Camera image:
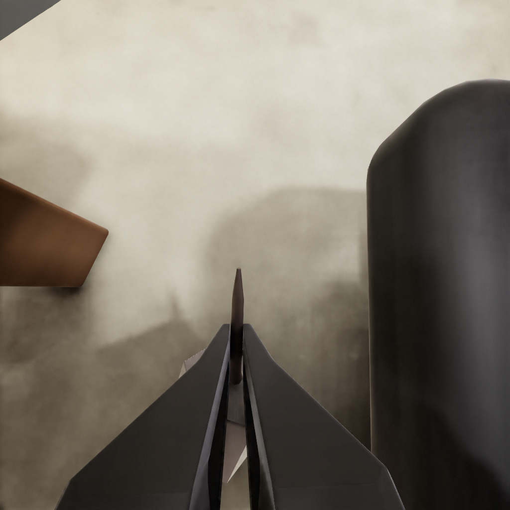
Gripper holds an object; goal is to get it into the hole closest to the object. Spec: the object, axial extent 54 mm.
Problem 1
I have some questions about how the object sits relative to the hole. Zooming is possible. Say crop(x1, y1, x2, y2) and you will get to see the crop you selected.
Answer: crop(180, 300, 280, 400)
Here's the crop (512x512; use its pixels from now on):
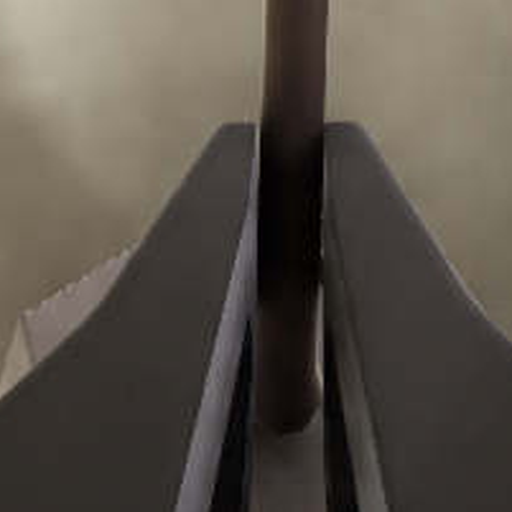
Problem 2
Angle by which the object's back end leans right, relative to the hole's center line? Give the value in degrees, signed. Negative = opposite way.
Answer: -16
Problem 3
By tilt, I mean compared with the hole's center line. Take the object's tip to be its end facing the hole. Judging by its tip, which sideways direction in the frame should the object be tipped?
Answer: Left
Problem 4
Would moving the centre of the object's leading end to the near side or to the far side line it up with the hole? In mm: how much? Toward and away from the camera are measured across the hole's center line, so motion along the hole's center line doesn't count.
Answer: Far side, 3.8 mm
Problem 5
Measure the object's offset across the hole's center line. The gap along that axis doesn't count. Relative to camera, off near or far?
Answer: Near
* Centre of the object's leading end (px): (283, 407)
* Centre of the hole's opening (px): (276, 397)
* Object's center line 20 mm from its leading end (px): (289, 217)
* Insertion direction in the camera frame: [-0.32, 0.87, 0.37]
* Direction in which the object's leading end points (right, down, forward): [-0.05, 0.94, 0.33]
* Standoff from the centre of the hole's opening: 3.3 mm
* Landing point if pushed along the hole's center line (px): (273, 433)
